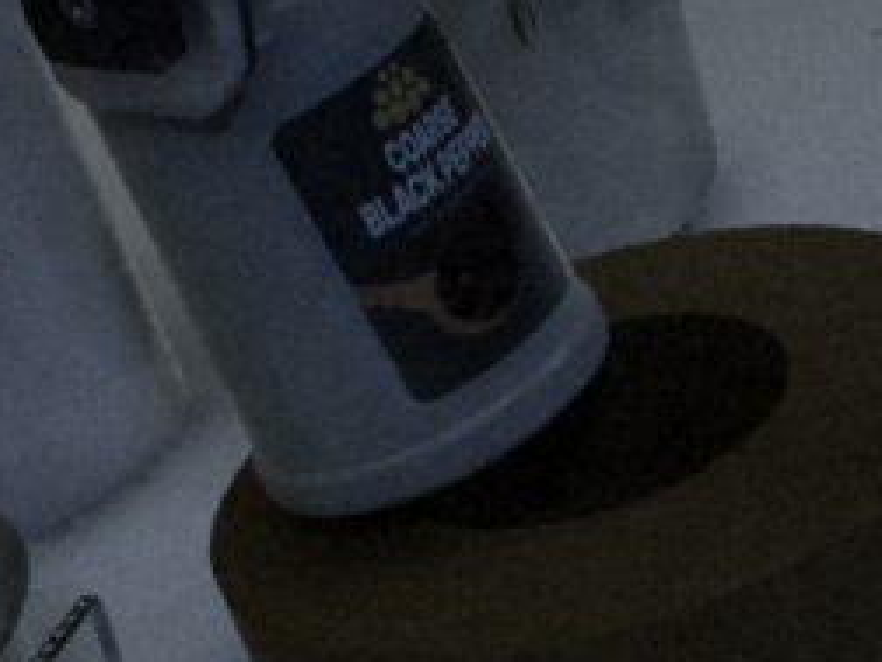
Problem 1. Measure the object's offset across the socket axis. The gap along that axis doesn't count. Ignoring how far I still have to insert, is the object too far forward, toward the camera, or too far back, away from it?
It's too far back.
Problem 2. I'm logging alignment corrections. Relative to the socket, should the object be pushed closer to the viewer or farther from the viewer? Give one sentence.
It should be pushed closer to the viewer.
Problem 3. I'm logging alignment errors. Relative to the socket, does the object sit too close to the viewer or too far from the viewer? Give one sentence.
It sits too far from the viewer.
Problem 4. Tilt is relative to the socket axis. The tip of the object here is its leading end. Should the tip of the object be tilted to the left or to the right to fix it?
The tip should be tilted to the left.
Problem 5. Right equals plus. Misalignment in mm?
-16.6 mm
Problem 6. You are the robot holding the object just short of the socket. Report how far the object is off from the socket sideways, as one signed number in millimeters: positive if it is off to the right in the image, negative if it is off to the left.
-16.6 mm
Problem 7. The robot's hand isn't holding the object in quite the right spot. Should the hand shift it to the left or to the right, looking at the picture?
It should shift it to the right.
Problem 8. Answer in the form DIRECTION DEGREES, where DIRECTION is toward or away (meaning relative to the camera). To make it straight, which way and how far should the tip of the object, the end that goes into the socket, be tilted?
away 2
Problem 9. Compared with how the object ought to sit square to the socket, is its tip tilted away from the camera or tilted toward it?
Toward it
